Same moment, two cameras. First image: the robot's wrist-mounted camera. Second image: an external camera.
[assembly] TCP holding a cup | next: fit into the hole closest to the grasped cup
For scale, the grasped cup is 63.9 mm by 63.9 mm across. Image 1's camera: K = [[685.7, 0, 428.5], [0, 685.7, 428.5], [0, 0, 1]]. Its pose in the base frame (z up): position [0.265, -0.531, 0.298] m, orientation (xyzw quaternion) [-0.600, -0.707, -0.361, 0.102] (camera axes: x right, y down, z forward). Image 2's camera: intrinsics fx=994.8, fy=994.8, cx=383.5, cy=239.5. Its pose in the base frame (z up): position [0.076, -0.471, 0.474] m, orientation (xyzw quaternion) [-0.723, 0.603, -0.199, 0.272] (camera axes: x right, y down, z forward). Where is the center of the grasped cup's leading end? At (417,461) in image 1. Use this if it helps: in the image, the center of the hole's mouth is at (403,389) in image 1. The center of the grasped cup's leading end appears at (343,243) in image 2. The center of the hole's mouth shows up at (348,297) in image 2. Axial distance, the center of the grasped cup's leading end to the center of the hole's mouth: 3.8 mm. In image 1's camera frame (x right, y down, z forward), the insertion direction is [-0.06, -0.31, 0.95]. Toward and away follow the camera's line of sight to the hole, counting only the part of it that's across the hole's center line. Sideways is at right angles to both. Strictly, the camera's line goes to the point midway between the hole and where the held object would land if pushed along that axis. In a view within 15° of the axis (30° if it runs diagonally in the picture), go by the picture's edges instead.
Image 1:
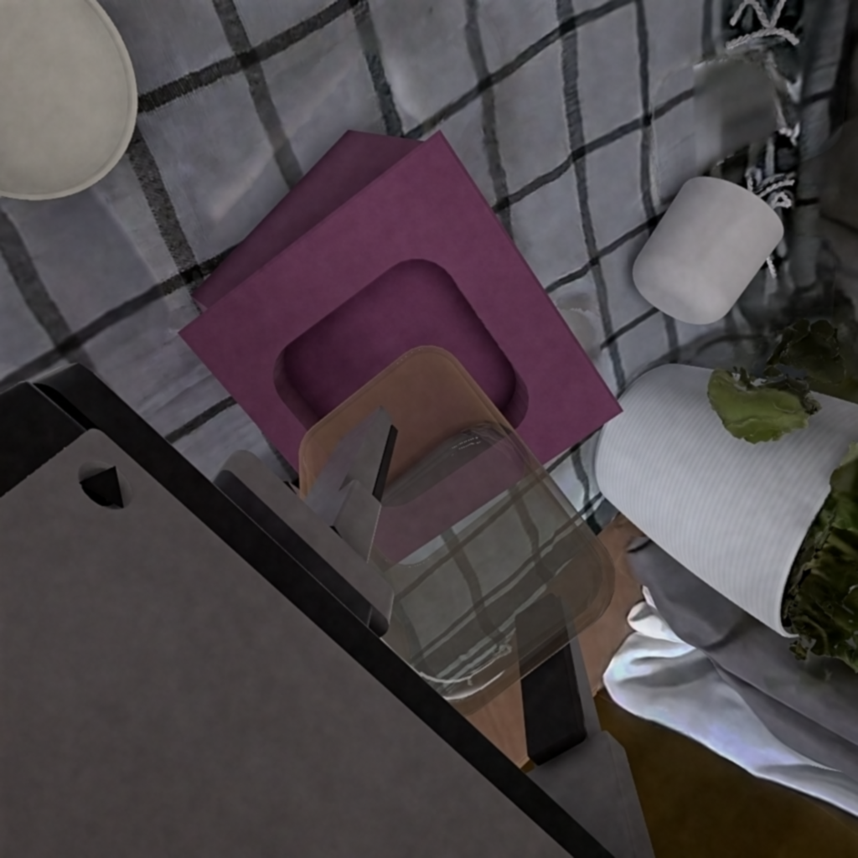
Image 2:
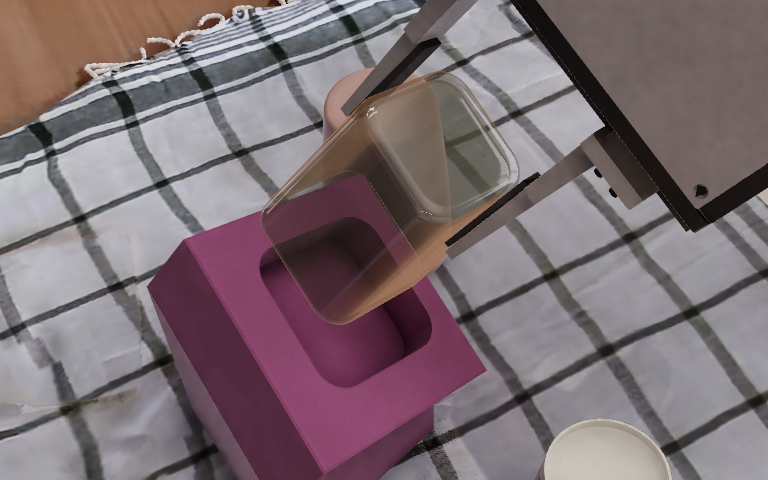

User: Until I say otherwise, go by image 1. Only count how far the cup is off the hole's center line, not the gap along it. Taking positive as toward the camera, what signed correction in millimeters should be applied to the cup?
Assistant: +24.6 mm
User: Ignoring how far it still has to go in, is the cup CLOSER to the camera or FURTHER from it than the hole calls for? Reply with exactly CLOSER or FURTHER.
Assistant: FURTHER
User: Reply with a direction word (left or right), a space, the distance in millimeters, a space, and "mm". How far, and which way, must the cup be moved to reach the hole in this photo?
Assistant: left 2.4 mm
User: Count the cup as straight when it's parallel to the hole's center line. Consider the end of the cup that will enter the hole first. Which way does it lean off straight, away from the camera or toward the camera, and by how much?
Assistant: Away from the camera, 3.8°
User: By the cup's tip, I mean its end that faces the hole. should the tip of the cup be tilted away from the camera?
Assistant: no
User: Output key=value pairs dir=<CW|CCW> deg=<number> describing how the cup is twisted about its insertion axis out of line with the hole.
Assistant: dir=CCW deg=1.7
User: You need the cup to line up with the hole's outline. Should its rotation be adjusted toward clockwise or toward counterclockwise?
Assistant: It should be adjusted toward clockwise.
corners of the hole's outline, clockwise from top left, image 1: (255,368), (426,240), (544,410), (382,521)
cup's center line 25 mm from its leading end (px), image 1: (426,484)
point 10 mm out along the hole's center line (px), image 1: (403,397)
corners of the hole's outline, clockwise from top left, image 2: (247,256), (362,209), (442,335), (333,398)
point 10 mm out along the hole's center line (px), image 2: (360,288)
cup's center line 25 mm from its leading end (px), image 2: (367,219)
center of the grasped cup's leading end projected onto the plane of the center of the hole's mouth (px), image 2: (339,247)
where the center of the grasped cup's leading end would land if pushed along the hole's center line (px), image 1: (416,457)
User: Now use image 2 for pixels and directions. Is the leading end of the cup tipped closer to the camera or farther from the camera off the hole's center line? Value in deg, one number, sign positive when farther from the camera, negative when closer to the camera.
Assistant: 6.0
